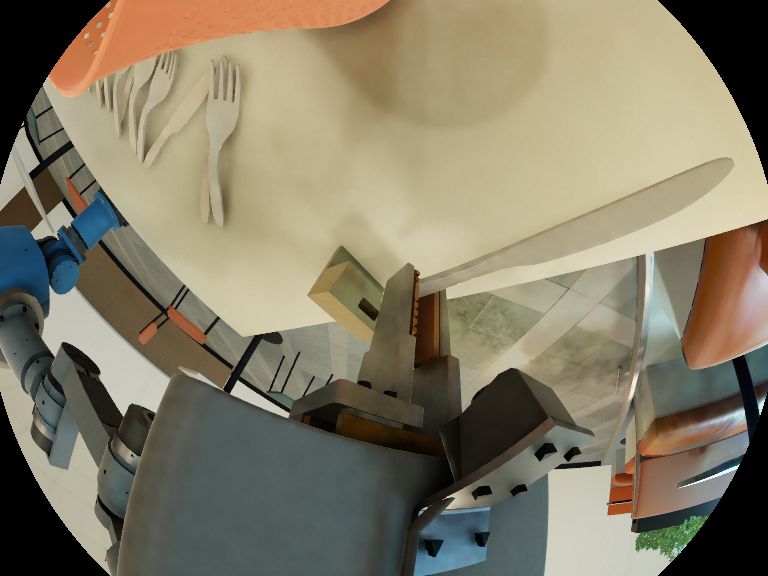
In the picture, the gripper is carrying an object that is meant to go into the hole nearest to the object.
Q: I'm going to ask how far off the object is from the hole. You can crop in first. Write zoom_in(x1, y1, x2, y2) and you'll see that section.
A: zoom_in(320, 270, 420, 370)
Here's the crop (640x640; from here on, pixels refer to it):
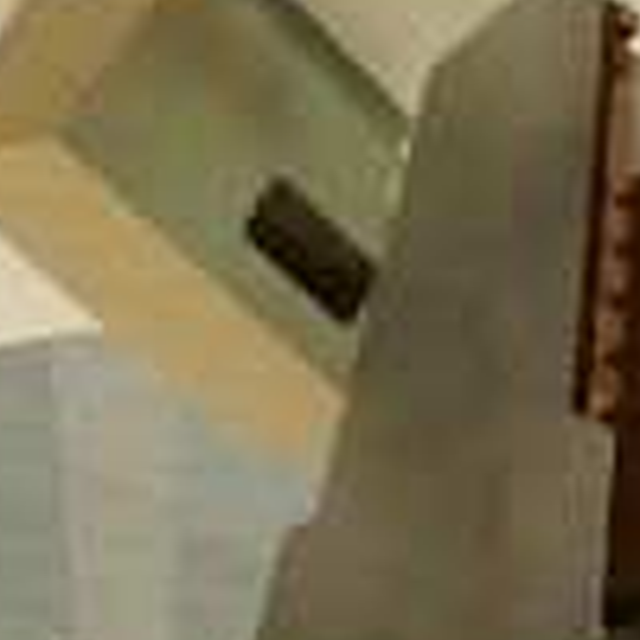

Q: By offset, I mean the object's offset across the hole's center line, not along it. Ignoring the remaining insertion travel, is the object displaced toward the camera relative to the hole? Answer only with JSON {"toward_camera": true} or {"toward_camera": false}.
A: {"toward_camera": false}

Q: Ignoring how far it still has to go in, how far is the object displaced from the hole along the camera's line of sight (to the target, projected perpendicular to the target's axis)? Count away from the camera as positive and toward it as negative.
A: +3.7 mm

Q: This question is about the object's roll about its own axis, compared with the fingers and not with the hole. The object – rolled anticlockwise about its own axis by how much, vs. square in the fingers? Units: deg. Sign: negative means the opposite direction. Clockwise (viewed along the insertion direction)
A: 8

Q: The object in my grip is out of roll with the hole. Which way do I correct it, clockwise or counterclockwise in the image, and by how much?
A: Clockwise, by 18°.

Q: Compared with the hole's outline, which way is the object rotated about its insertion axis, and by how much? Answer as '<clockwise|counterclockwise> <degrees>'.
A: counterclockwise 18

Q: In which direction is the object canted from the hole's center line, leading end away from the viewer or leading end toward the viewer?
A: Away

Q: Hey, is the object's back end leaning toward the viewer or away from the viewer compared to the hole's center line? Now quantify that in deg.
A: Toward, 9 degrees
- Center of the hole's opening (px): (313, 251)
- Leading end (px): (406, 203)
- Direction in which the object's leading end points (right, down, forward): [-0.49, 0.22, 0.84]
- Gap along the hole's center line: 9.1 mm
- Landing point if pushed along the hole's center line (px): (343, 208)
